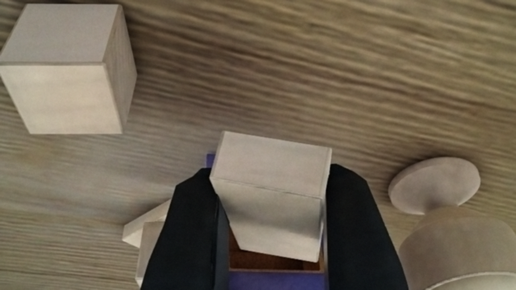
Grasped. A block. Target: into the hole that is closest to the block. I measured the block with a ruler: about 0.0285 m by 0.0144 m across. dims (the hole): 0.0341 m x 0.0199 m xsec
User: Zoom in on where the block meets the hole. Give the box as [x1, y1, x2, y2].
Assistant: [120, 10, 400, 290]
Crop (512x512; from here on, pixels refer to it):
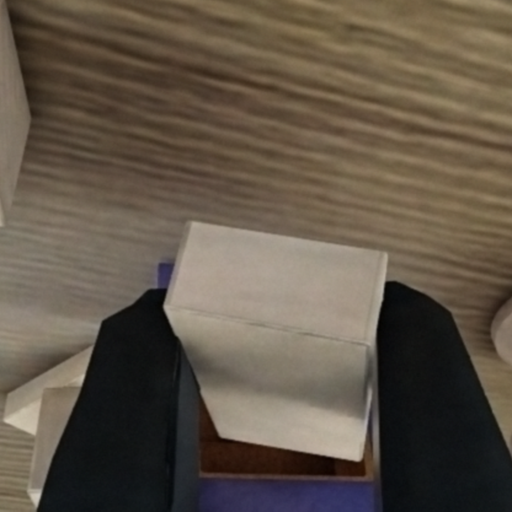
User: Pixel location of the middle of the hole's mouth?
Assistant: (280, 430)
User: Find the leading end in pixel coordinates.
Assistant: (294, 415)
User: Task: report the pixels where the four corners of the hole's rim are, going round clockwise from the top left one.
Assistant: (199, 385), (355, 392), (366, 477), (198, 472)
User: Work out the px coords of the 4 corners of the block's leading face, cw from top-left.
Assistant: (232, 369), (372, 393), (361, 464), (216, 437)
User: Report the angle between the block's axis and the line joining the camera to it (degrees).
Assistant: 18°
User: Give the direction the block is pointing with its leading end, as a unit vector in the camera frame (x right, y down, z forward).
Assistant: [0.09, 0.48, 0.87]
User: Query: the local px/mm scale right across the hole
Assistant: 4.9
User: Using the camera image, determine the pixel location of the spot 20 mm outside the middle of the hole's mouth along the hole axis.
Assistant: (297, 378)
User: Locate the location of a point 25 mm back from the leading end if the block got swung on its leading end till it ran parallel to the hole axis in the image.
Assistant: (319, 342)
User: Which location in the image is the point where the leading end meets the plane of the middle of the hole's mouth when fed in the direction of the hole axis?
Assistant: (286, 440)
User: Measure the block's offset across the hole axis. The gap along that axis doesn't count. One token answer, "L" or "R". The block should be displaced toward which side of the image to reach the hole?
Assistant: L
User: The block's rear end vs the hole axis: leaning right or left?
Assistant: Left
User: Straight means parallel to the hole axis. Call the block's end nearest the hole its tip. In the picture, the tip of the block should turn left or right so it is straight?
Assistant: left
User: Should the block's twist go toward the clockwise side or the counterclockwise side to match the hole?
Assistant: counterclockwise
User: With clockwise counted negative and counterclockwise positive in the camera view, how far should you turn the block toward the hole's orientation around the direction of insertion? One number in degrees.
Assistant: +14°
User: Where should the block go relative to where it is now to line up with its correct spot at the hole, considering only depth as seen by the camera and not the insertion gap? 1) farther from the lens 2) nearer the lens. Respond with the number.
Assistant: 1
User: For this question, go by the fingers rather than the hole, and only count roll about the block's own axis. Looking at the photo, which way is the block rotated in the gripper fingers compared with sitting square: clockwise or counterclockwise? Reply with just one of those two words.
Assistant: clockwise
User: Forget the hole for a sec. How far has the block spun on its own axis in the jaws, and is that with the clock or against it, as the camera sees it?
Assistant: 12 degrees with the clock
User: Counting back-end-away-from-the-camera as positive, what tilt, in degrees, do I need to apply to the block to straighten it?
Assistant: 16 degrees
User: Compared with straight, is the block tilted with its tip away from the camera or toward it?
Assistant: It's tilted with its tip away from the camera.
